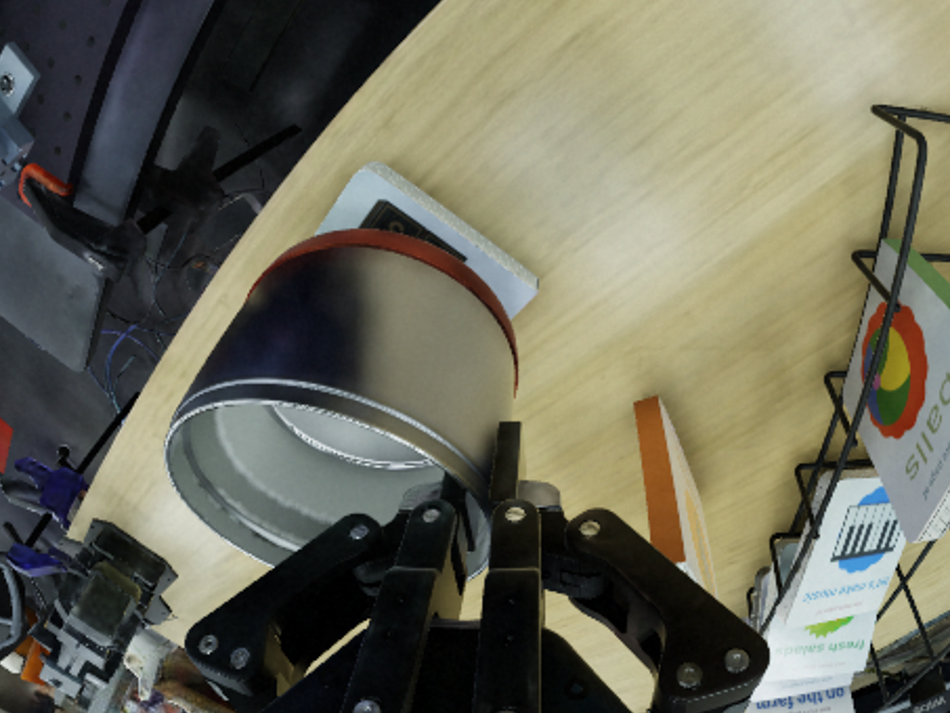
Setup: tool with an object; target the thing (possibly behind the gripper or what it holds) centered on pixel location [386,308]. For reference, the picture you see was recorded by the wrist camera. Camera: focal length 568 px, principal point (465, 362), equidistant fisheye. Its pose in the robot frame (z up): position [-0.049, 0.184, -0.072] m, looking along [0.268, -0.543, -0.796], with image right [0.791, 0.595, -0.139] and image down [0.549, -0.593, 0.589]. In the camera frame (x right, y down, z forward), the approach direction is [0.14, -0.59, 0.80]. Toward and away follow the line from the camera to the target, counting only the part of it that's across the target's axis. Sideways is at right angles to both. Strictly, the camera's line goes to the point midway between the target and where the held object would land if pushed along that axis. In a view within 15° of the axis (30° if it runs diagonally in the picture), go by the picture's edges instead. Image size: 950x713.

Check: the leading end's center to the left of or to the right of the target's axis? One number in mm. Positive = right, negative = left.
+4.5
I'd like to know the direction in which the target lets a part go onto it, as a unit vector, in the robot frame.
[0.00, 0.00, -1.00]
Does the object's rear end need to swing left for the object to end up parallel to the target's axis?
yes
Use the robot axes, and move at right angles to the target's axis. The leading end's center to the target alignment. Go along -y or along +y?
+y
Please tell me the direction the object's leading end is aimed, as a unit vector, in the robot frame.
[-0.08, 0.09, -0.99]
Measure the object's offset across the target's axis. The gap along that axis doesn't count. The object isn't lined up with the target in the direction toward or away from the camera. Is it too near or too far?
Too far
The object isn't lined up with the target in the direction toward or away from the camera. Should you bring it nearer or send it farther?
Nearer
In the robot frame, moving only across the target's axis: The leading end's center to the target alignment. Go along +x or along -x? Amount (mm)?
-x, 5.3 mm
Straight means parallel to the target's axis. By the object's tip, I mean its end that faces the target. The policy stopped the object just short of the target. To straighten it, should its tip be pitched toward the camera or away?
Its tip should be pitched away from the camera.
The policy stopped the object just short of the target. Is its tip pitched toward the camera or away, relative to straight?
Its tip is pitched toward the camera.
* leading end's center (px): (381, 344)
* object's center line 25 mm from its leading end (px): (366, 387)
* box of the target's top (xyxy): [259, 161, 539, 422]
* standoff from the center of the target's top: 19.5 mm
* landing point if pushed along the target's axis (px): (392, 319)
